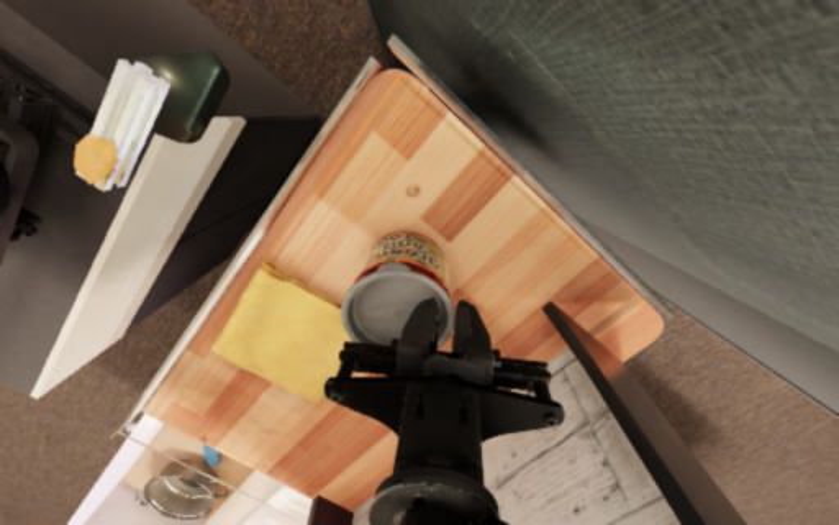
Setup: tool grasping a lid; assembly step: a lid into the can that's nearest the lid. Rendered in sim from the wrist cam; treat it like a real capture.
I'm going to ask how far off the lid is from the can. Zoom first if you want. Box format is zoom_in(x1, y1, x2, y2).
zoom_in(290, 190, 490, 390)
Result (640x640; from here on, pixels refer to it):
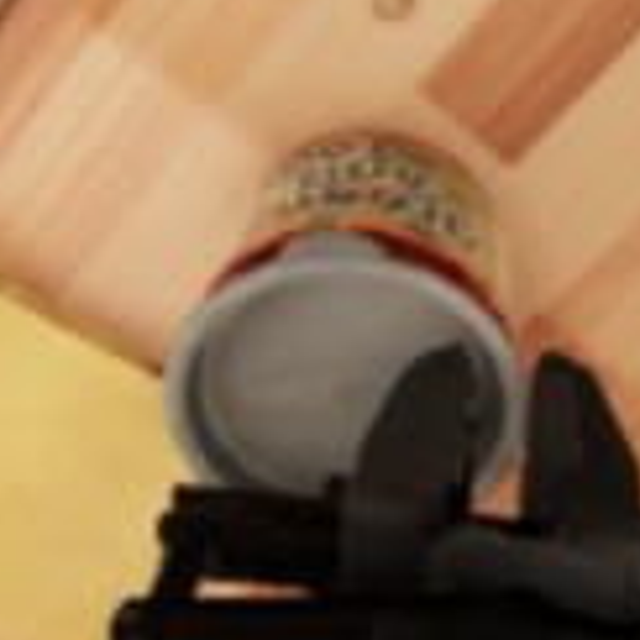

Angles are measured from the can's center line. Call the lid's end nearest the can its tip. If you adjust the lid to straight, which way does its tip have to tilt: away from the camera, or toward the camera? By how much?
Away from the camera, 5 degrees

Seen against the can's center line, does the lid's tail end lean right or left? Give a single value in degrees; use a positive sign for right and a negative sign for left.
1

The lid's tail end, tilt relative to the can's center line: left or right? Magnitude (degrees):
right, 1°

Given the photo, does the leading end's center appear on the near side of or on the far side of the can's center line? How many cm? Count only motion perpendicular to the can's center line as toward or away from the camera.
far side, 0.02 cm

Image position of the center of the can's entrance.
(350, 374)

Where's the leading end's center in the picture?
(347, 390)

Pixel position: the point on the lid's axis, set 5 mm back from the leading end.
(345, 407)

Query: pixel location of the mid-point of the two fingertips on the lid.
(499, 403)

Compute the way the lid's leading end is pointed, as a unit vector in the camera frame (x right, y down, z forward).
[0.03, -0.48, 0.87]

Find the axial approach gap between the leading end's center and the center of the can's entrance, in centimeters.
0.55 cm

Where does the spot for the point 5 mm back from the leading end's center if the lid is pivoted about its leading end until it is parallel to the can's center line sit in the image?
(345, 405)

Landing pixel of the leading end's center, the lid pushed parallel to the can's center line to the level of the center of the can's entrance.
(350, 374)
